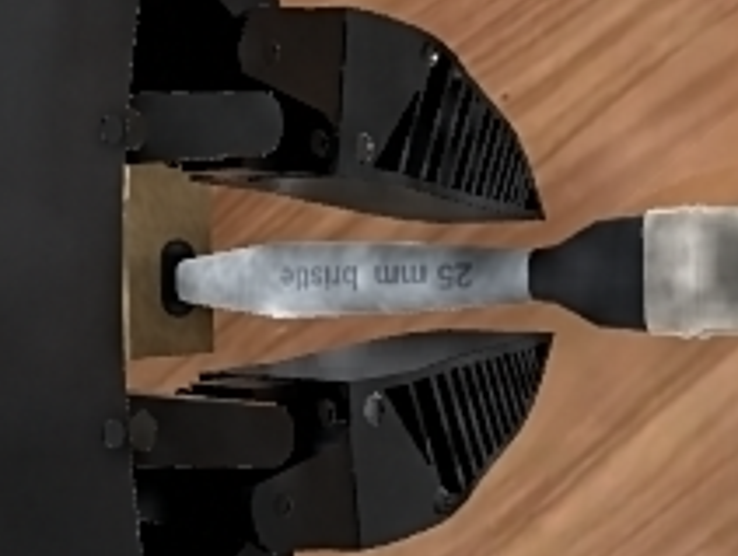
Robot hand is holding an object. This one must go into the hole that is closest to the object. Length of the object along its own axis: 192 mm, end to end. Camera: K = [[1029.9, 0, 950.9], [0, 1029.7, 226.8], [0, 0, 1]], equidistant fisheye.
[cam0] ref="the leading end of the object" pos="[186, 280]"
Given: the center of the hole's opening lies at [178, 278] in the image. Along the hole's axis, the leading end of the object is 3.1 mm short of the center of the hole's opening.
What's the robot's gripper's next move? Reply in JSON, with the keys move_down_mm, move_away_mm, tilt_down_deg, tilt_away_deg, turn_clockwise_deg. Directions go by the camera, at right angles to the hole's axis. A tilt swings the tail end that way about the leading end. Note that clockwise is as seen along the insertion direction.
{"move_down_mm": -0.6, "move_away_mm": -0.1, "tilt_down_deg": -1, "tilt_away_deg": -6, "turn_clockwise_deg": 0}
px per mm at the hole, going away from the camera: 3.4
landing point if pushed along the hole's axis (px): [178, 281]
